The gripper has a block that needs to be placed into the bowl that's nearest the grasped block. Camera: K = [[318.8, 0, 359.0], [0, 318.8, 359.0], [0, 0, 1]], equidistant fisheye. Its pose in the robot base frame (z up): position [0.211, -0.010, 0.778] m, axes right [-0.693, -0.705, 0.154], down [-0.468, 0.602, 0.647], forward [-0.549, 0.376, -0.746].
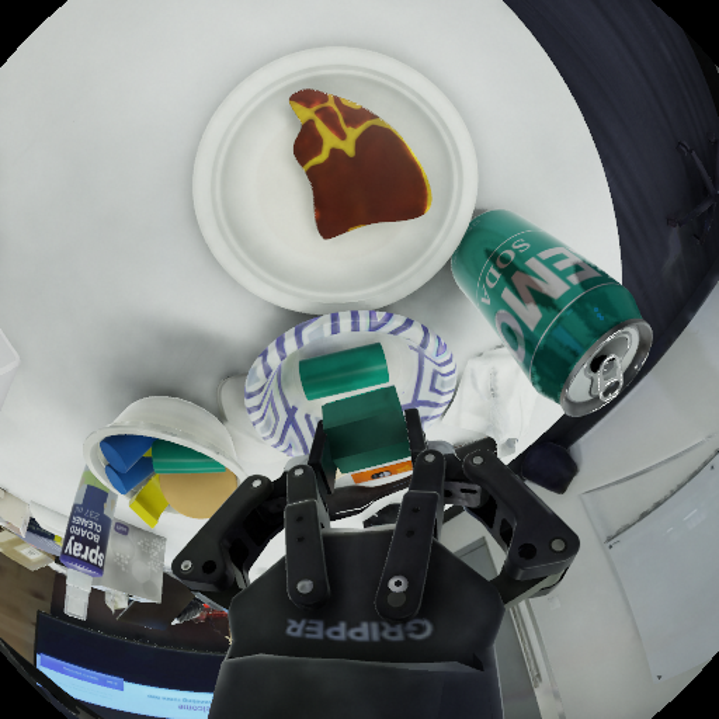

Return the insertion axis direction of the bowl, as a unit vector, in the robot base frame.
[0.00, 0.00, -1.00]

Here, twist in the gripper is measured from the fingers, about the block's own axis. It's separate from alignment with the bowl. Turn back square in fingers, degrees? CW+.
+4°

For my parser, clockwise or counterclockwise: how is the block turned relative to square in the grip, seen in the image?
counterclockwise

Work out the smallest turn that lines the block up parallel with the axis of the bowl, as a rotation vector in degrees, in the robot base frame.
[0, -1, 0]

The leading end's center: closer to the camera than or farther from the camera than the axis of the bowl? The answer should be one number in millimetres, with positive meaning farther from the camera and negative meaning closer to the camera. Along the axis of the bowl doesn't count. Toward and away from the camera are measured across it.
-28.5

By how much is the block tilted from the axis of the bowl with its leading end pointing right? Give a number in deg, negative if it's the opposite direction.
+1

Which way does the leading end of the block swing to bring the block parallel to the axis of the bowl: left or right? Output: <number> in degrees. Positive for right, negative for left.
-1

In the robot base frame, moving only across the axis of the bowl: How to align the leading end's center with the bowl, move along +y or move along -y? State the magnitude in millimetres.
+y, 21.5 mm

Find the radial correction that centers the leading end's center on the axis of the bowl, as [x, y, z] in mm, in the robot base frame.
[-19.4, 21.5, 0.0]
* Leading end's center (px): (363, 402)
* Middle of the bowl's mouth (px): (355, 406)
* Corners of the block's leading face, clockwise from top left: (325, 401), (393, 382), (398, 403), (335, 420)
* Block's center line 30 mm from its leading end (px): (371, 444)
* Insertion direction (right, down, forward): [-0.15, -0.65, 0.75]
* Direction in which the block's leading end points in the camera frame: [-0.14, -0.64, 0.75]
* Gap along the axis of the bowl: 22.3 mm
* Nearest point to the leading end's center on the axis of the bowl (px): (360, 431)
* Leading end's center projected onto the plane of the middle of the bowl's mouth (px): (357, 376)
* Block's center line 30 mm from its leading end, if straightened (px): (372, 444)
